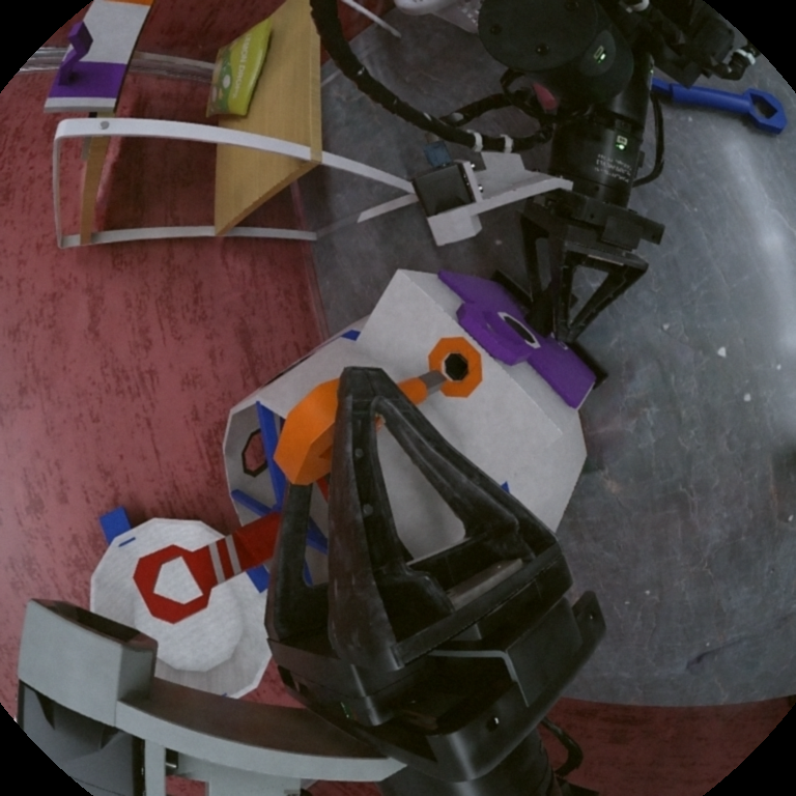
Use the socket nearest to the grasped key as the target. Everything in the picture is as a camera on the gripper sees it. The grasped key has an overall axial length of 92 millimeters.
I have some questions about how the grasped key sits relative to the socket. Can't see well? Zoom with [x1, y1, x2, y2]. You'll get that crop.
[400, 330, 510, 440]
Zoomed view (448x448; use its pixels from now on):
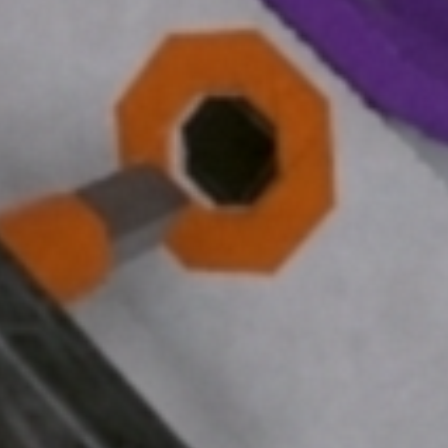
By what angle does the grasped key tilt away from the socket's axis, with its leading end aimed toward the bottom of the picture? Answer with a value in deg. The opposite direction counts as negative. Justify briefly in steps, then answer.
Leading end at (163, 197)
20 mm back along its center line: (74, 240)
If it were straight, that would be at (70, 226)
The difference has a component of 14.5 px toward the bottom of the picture
At about 8.88 px/mm, that's 14.5 / 8.88 = 1.6 mm
Its tail end leans asin(1.6 / 20) = 5° that way, so its leading end points toward the top of the picture
Answer: -5
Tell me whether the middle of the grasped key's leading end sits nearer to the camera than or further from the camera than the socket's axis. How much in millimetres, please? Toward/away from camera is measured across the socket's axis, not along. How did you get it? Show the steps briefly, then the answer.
Leading end at (163, 197), socket at (221, 153)
Gap along the axis ≈ 13.0 mm
Pushed straight in, it lands at (214, 181)
Its miss has a component of 14.3 px further from the camera
Scale that way ≈ 6.59 px/mm
Offset = 14.3 / 6.59 = 2.2 mm
Answer: Further, 2.2 mm
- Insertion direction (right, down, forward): [0.62, -0.21, 0.76]
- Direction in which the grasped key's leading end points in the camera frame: [0.60, -0.29, 0.75]
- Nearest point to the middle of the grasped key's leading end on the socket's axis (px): (170, 167)
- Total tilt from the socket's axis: 5°
